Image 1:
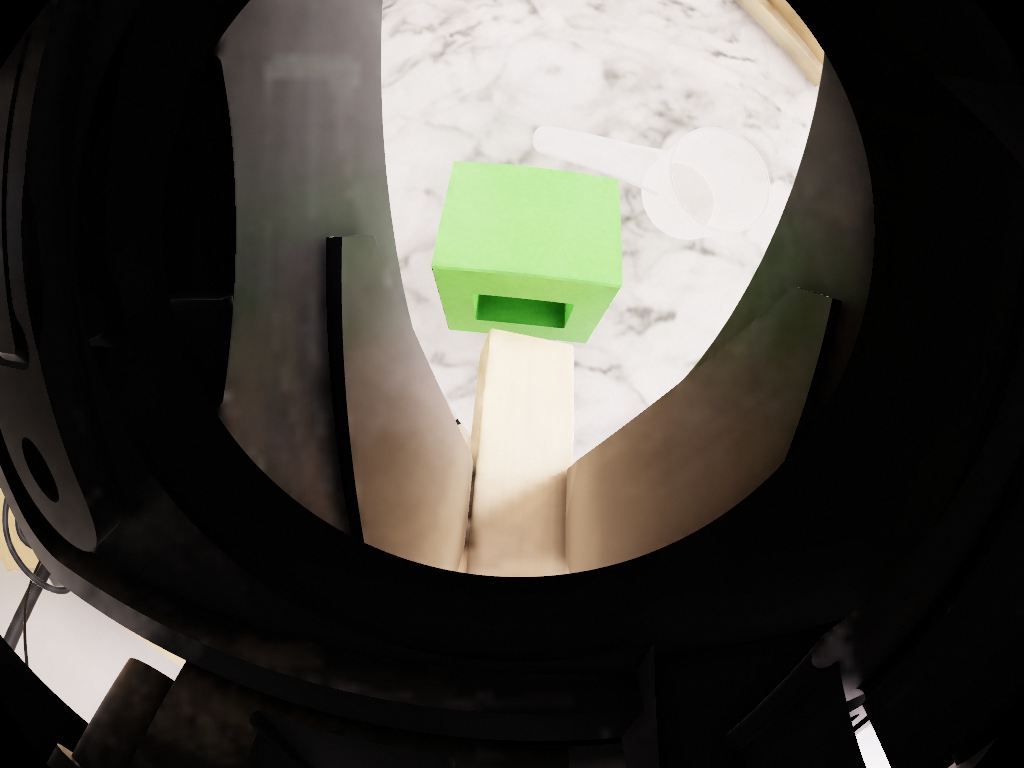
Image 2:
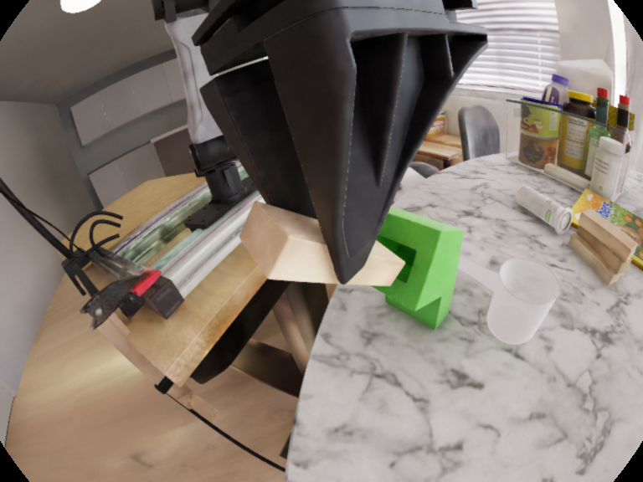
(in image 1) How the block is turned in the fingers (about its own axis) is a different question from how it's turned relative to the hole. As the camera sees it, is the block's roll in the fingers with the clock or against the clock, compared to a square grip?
with the clock
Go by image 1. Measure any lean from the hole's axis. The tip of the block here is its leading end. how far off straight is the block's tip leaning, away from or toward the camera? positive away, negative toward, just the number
+13°
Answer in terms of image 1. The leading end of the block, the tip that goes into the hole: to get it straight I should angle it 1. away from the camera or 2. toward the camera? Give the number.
2
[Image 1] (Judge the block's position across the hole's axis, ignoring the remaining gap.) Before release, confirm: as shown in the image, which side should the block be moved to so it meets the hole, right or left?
Left
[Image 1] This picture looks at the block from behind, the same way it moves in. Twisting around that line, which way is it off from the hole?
Clockwise.
